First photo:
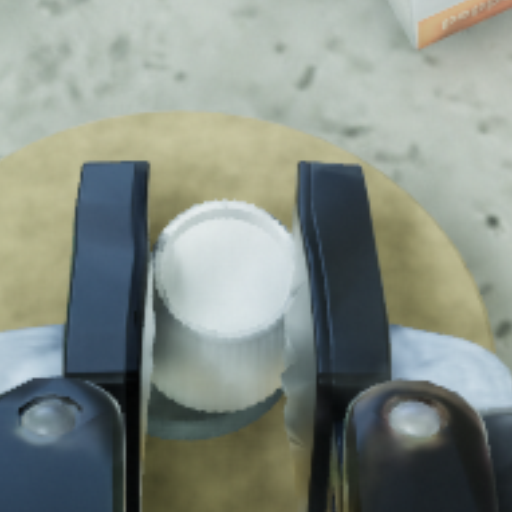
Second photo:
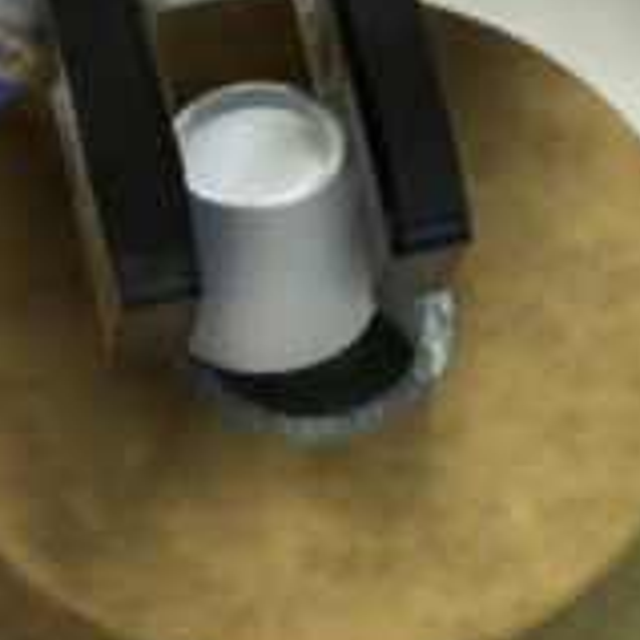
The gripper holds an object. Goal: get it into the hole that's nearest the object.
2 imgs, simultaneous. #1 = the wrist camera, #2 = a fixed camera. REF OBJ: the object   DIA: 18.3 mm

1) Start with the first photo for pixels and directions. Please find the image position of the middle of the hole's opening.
(187, 345)

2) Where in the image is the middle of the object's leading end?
(218, 334)

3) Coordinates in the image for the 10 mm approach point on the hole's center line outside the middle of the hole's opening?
(189, 294)

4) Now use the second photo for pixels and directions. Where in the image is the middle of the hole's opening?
(309, 317)

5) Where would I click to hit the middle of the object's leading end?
(269, 299)

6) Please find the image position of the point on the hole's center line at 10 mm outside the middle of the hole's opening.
(309, 254)

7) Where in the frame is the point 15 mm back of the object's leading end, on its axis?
(259, 169)

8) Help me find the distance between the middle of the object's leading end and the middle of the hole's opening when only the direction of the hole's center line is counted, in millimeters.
3.2 mm

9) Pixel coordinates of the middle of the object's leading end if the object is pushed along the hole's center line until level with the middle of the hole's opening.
(269, 320)

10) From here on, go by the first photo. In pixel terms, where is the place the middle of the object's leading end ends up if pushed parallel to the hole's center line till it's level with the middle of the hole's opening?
(217, 350)

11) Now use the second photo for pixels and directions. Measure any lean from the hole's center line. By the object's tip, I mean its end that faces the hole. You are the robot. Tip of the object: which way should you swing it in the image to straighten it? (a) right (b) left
b

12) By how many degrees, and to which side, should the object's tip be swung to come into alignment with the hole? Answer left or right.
3 degrees, left

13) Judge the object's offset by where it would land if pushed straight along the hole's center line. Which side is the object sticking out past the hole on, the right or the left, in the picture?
left

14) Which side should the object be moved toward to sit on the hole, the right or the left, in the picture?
right

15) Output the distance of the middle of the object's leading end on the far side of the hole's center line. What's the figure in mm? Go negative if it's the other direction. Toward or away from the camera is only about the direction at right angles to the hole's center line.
-0.2

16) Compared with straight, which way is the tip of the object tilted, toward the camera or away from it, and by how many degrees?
Toward the camera, 13°

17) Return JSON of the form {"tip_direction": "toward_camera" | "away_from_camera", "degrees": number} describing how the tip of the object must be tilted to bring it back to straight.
{"tip_direction": "away_from_camera", "degrees": 13}

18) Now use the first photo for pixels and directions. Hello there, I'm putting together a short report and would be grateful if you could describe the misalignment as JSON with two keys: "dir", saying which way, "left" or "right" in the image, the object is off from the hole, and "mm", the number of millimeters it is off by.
{"dir": "right", "mm": 3.3}
